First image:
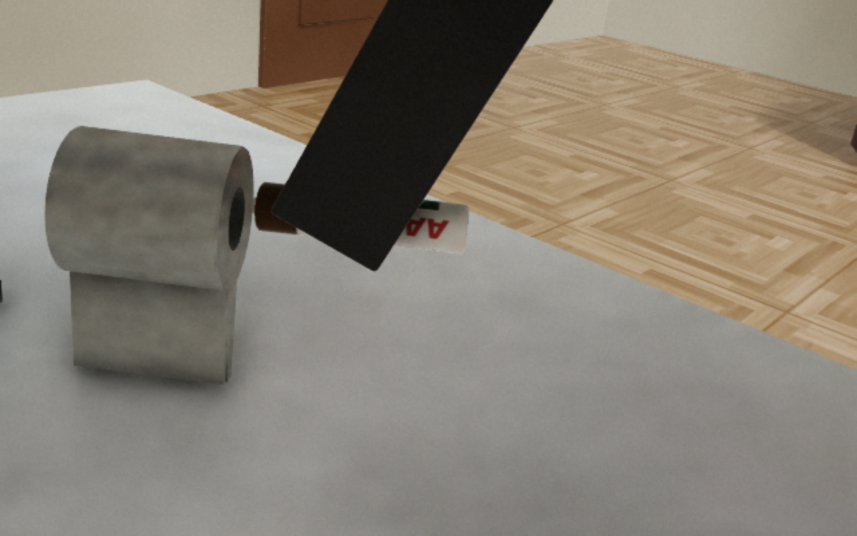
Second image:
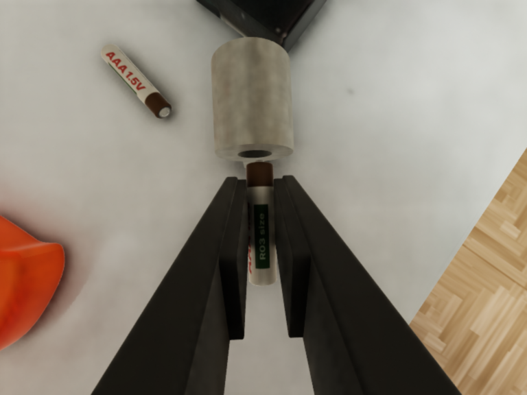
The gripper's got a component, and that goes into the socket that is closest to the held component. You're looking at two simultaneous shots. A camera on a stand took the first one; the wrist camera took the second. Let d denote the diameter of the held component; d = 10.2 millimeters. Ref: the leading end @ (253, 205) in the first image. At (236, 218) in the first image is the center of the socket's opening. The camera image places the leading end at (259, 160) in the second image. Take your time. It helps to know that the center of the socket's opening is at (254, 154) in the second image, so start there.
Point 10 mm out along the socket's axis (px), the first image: (284, 224)
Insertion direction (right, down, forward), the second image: [-0.04, -1.00, 0.01]
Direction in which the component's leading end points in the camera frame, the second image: [-0.03, -1.00, 0.03]
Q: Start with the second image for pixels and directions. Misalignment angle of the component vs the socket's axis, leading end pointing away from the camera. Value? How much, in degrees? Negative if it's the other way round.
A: 1
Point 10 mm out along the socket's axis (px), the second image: (255, 180)
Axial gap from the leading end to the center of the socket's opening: 3.1 mm
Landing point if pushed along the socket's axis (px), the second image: (259, 152)
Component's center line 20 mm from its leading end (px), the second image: (261, 214)
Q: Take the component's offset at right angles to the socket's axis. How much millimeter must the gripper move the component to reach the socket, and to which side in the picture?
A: 1.6 mm to the left
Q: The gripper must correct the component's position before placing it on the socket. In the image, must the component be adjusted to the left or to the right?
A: To the left
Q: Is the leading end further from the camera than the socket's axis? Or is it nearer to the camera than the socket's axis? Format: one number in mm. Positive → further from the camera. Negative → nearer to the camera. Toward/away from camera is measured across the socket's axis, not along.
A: -2.8
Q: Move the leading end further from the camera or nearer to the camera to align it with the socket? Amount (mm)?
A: Further, 2.8 mm
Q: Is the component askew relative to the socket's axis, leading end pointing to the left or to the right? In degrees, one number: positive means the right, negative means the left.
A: 1
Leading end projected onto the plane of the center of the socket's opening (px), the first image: (239, 203)
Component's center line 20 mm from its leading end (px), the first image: (349, 216)
